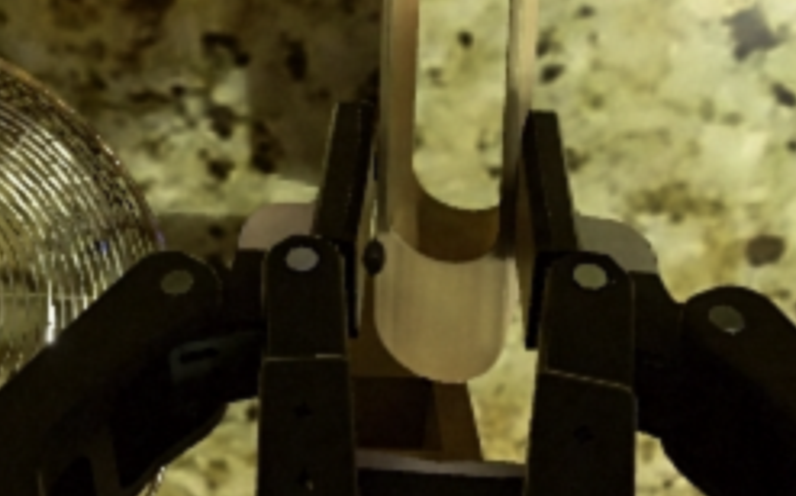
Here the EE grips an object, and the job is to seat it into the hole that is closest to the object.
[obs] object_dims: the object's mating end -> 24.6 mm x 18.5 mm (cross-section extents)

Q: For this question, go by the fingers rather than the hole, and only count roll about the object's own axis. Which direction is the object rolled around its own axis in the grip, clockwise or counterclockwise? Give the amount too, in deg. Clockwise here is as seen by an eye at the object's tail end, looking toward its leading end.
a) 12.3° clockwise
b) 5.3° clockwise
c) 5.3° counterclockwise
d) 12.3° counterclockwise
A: a

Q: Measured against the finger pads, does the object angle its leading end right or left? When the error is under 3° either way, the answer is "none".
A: none

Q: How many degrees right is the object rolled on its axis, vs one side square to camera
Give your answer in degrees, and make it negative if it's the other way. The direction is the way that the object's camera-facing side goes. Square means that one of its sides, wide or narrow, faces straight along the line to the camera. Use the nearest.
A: -10.9

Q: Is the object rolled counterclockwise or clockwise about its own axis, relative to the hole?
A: Clockwise

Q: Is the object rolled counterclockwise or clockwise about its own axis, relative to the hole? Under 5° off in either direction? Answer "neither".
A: Clockwise

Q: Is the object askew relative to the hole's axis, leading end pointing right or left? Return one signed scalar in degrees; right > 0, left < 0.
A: 3.7

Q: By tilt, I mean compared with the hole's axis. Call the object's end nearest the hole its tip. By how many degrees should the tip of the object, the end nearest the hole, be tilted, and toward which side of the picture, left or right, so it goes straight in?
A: 3.7° to the left

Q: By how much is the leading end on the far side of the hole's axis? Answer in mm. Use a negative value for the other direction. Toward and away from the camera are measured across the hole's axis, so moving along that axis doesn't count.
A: 4.6
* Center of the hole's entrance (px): (372, 410)
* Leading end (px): (446, 350)
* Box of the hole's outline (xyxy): [306, 373, 443, 451]
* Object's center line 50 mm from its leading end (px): (456, 120)
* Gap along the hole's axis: 13.3 mm
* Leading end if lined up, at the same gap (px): (377, 356)
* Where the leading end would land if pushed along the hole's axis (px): (439, 404)
